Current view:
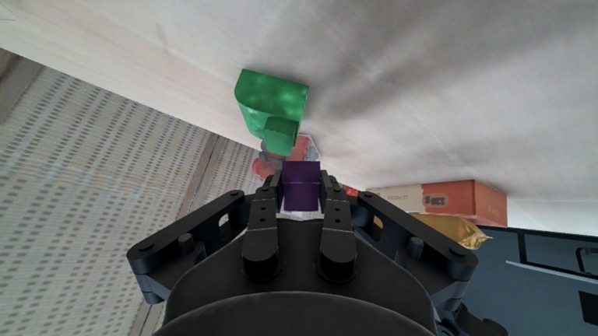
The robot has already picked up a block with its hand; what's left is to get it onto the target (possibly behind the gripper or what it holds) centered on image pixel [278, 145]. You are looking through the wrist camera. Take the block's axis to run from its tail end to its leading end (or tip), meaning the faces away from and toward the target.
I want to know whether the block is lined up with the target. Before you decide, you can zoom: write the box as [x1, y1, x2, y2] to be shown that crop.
[230, 50, 400, 220]
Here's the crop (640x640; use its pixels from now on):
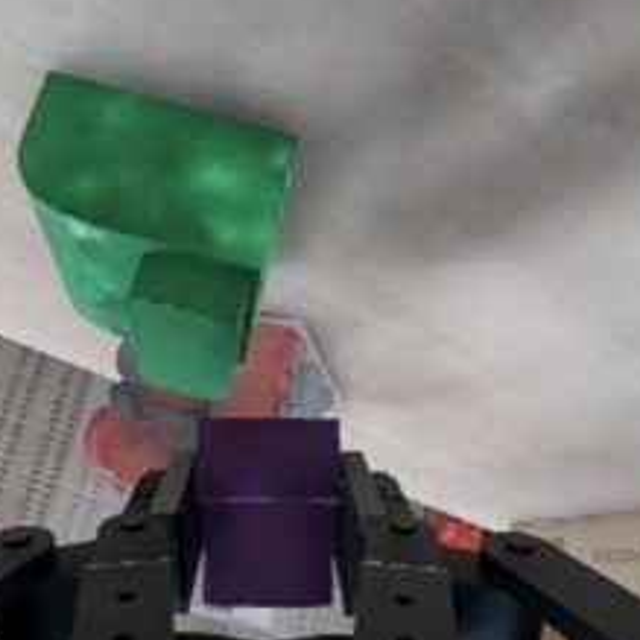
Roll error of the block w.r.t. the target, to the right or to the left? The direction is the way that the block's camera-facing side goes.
Left
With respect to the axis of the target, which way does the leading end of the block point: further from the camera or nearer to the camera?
Nearer
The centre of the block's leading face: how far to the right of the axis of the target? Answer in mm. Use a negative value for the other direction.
27.8
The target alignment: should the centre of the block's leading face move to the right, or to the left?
Left
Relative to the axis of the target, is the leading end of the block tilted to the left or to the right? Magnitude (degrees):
Left, 13.6 degrees
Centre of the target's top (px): (181,357)
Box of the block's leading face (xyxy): [196, 417, 340, 460]
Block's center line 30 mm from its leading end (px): (267,561)
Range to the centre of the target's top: 18.0 cm
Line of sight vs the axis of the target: 69.0 degrees
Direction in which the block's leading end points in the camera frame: [0.01, -0.99, 0.17]
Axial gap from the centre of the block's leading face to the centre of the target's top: 17.6 mm
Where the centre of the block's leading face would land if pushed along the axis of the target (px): (283,381)
